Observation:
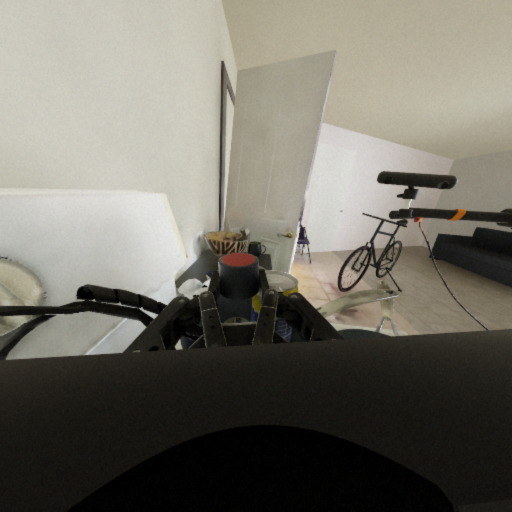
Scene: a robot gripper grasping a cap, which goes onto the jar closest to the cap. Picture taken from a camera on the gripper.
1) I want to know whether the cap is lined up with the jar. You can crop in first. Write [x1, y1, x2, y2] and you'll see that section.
[190, 250, 300, 360]
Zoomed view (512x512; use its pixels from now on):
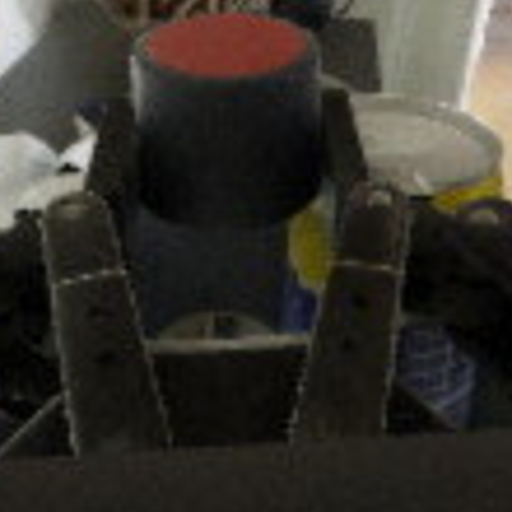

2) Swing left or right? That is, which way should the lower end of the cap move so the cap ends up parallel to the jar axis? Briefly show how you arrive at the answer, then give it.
Lower end at (229, 176)
30 mm back along its center line: (227, 58)
If it were straight, that would be at (236, 56)
The difference has a component of 9.2 px left
At about 4.56 px/mm, that's 9.2 / 4.56 = 2.0 mm
Its upper end leans asin(2.0 / 30) = 4° that way, so its lower end points right
So: Left

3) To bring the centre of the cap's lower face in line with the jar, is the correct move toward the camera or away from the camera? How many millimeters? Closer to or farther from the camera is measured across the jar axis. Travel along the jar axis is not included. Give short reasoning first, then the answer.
Lower end at (229, 176), jar at (219, 353)
Gap along the axis ≈ 48.5 mm
Pushed straight on, it lands at (219, 348)
Its miss has a component of 4.9 px away from the camera
Scale that way ≈ 2.73 px/mm
Offset = 4.9 / 2.73 = 1.8 mm
So: Toward, 1.8 mm
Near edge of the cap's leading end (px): (226, 233)
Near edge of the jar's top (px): (216, 403)
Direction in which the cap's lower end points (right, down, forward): [-0.02, 0.93, 0.37]
